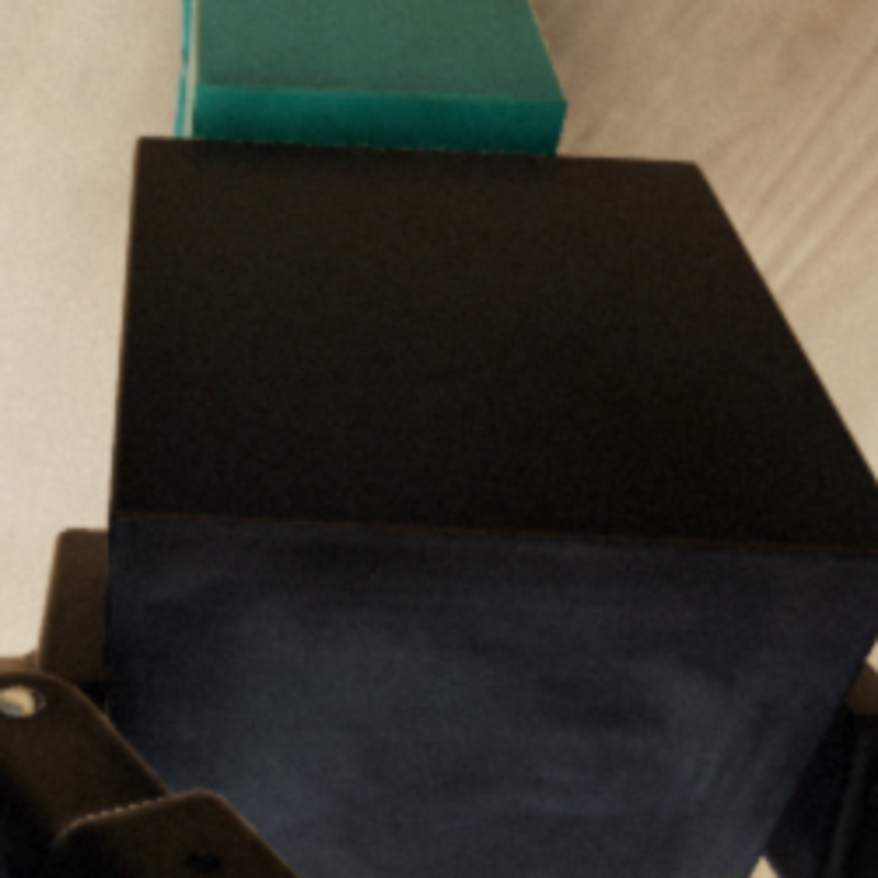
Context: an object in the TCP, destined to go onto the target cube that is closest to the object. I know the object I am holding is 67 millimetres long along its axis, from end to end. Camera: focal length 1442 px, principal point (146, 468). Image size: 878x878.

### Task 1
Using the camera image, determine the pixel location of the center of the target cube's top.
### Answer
(356, 255)
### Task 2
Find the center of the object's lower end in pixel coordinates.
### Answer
(376, 374)
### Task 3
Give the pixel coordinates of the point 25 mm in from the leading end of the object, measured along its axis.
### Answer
(396, 500)
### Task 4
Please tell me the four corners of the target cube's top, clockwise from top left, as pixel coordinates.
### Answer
(192, 82), (574, 100), (494, 401), (172, 386)
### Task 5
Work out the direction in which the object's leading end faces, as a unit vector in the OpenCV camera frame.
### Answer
[0.03, -0.64, 0.77]
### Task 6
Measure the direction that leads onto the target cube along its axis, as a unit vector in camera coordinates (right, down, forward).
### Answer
[0.03, -0.68, 0.73]
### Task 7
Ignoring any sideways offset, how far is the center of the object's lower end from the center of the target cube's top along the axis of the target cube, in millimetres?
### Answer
5.8 mm
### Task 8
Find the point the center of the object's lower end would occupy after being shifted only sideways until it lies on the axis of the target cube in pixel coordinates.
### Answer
(360, 282)
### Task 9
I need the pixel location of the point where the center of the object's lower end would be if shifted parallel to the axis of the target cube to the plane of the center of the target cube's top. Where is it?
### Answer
(372, 347)
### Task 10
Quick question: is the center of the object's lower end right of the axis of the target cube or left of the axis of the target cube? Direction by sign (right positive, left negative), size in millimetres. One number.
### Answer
0.4
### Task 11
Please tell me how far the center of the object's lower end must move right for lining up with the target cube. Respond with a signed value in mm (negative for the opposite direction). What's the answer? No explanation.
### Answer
-0.4
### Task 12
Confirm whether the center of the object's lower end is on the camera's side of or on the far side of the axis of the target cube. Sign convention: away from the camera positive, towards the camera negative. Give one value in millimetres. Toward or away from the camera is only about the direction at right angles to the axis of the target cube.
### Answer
15.1
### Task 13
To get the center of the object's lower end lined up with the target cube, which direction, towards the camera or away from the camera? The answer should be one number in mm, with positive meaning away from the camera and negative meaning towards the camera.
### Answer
-15.1
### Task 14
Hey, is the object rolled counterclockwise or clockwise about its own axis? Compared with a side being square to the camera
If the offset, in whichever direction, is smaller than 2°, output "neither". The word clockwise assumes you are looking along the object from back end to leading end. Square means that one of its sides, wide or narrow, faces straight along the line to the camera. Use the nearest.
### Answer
Clockwise
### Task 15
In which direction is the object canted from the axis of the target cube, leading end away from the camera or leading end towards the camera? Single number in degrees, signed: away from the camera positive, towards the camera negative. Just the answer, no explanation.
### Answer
3
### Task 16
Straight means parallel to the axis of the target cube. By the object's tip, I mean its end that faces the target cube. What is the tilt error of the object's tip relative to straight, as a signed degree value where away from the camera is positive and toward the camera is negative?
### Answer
+3°
